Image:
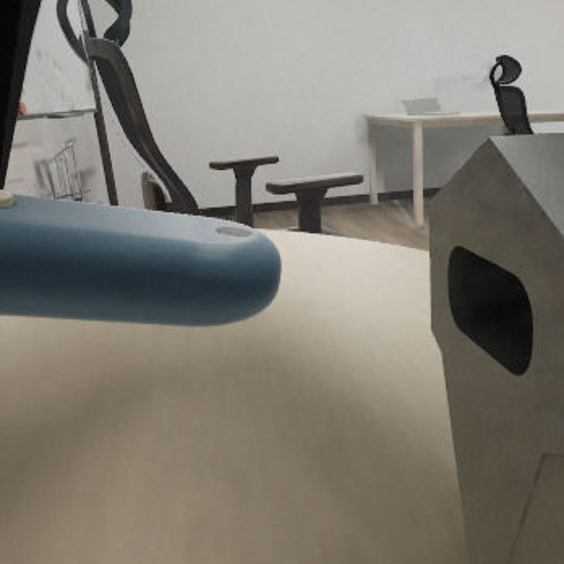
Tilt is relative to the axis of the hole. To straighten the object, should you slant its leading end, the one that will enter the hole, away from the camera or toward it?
away
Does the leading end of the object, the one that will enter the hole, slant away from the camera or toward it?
toward
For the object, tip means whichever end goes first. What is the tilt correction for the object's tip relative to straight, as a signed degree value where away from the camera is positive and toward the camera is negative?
+2°
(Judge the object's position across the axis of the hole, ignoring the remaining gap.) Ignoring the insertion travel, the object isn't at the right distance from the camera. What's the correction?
Bring it closer to the camera.
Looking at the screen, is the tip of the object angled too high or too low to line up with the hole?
Too low
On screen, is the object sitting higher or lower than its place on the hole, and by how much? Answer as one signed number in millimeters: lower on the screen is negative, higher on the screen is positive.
+12 mm
